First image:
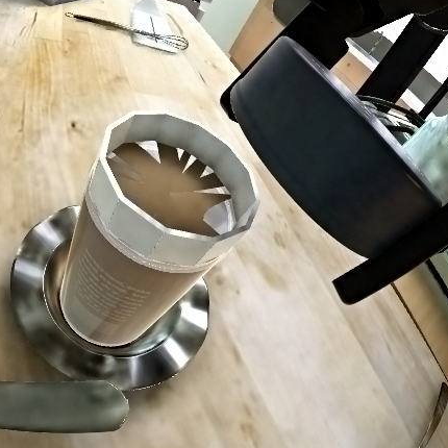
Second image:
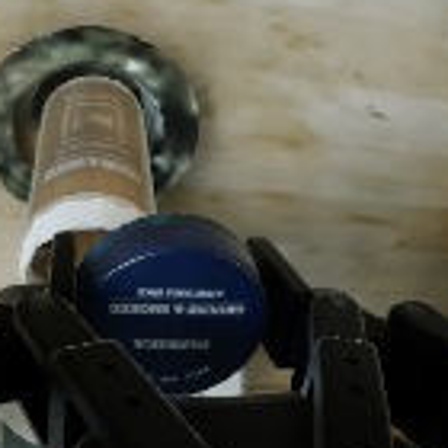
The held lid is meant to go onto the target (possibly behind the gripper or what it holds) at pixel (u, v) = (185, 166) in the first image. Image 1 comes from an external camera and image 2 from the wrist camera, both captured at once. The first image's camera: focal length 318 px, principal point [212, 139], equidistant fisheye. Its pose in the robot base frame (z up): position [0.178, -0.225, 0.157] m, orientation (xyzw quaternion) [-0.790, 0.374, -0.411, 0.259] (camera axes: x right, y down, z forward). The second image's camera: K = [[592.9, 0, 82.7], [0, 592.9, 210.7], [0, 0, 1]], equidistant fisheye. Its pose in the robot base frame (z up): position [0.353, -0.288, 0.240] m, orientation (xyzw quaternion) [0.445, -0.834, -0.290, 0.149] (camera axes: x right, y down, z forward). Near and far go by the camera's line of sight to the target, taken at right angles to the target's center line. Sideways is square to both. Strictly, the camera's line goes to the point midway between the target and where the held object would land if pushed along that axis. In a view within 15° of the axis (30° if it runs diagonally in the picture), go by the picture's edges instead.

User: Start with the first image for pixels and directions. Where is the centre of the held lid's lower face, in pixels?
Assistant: [318, 163]
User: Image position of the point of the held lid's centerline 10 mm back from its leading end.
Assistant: [349, 133]
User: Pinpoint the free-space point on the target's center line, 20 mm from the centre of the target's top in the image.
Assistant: [222, 107]
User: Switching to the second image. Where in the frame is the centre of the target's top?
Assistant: [91, 279]
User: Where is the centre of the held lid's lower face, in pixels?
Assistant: [165, 295]
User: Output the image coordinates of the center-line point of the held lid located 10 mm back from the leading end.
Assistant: [170, 317]
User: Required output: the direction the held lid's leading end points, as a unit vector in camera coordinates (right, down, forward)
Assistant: [-0.02, -0.47, 0.88]
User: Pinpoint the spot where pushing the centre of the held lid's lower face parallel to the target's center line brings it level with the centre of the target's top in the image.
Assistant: [158, 242]
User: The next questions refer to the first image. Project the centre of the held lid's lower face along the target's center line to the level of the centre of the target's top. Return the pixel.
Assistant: [265, 220]
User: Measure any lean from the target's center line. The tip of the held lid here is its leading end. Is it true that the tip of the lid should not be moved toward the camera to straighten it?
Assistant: Yes
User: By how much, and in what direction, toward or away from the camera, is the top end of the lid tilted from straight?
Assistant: 7.7° away from the camera
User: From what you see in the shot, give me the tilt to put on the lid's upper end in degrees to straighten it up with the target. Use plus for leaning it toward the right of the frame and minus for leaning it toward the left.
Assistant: -6.9°
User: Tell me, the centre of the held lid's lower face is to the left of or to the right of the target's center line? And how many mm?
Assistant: 25.3 mm right
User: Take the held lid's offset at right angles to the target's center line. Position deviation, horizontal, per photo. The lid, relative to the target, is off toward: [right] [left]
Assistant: Right
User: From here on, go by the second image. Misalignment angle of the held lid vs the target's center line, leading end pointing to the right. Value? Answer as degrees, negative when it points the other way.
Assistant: -2.8
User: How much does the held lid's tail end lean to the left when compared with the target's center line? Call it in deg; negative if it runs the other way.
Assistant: -2.8
